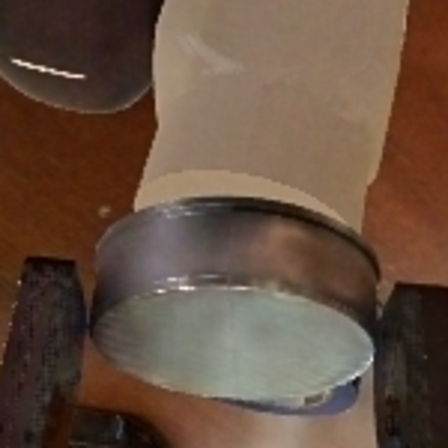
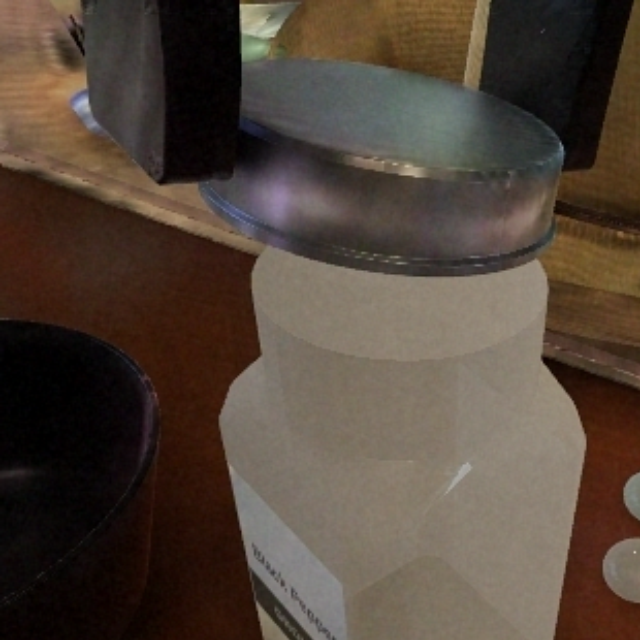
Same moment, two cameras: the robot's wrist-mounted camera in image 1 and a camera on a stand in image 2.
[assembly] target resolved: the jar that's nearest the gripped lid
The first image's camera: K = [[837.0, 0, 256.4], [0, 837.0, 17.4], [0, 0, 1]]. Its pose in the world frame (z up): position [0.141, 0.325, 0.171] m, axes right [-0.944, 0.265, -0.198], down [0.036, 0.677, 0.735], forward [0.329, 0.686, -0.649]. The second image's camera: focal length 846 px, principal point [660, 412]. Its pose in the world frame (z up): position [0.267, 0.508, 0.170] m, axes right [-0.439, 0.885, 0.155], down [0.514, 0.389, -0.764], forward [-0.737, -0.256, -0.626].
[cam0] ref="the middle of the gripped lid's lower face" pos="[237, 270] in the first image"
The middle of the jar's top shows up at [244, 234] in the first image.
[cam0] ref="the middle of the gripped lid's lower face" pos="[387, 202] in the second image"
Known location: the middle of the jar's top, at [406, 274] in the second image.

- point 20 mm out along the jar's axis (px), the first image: [216, 355]
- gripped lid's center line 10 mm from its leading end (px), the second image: [393, 125]
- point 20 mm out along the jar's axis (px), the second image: [400, 128]
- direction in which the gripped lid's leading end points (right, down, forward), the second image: [-0.24, 0.83, 0.51]
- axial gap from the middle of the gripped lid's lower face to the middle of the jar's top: 8 mm
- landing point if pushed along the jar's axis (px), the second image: [390, 258]
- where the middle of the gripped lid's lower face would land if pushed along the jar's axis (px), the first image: [248, 221]
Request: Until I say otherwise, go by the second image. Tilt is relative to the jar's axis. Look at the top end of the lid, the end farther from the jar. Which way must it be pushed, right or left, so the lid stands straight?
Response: Left
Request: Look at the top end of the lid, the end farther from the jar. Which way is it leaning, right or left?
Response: Right
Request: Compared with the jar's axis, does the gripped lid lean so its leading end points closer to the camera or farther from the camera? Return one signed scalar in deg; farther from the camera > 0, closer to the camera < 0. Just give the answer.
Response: -6
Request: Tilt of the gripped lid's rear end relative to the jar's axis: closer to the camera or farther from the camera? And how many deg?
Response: farther, 6°
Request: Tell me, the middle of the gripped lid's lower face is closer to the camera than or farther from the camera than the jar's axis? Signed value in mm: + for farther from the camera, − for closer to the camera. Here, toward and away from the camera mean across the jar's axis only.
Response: 4
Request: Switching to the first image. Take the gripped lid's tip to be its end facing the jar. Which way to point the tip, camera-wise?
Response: Toward the camera.
